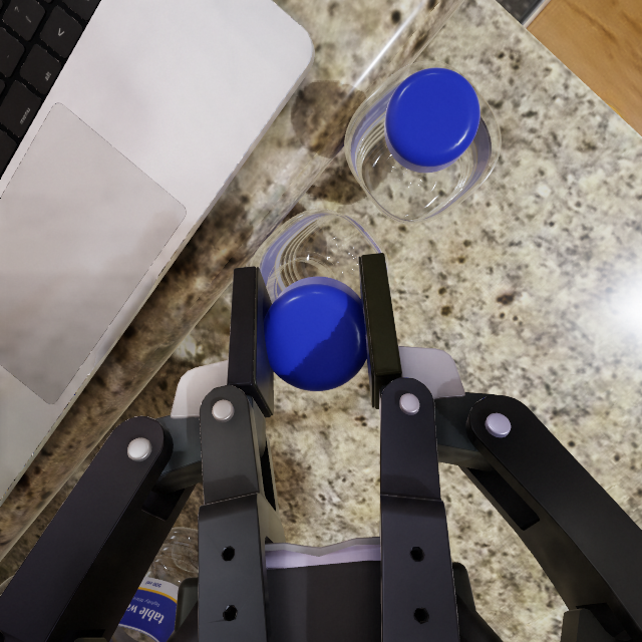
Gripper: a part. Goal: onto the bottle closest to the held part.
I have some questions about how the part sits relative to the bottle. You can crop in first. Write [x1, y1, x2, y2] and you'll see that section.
[180, 180, 420, 420]
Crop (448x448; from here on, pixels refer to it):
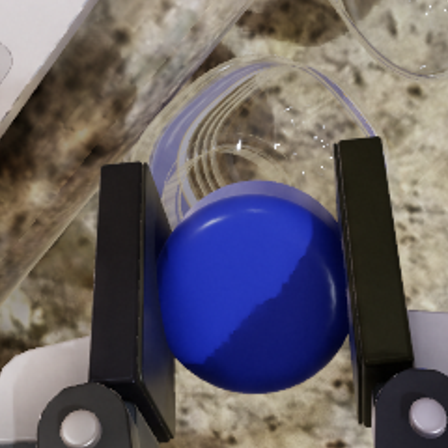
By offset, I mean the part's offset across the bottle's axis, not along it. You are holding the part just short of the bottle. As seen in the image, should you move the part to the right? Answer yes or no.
No
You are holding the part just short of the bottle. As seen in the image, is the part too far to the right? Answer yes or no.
Yes
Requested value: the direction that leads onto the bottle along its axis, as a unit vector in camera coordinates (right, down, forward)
[0.14, -0.19, 0.97]
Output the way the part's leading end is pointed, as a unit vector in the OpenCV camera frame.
[0.05, -0.20, 0.98]
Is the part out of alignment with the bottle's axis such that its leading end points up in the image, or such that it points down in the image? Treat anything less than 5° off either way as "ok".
ok
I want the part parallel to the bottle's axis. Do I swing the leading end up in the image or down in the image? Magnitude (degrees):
0°
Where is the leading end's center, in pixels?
(258, 273)
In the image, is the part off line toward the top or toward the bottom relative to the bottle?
Toward the bottom
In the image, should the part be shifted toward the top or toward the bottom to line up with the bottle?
Toward the top
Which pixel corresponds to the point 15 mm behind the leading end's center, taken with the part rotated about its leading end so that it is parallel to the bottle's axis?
(244, 293)
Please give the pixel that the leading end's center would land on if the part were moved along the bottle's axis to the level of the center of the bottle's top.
(281, 241)
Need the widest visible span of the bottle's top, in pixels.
126
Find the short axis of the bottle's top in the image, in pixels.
120
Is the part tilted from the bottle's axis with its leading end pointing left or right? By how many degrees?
6° left
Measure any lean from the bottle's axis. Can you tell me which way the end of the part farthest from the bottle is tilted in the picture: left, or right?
Right
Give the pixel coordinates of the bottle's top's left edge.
(158, 213)
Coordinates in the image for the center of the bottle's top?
(220, 215)
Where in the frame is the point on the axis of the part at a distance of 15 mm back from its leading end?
(253, 294)
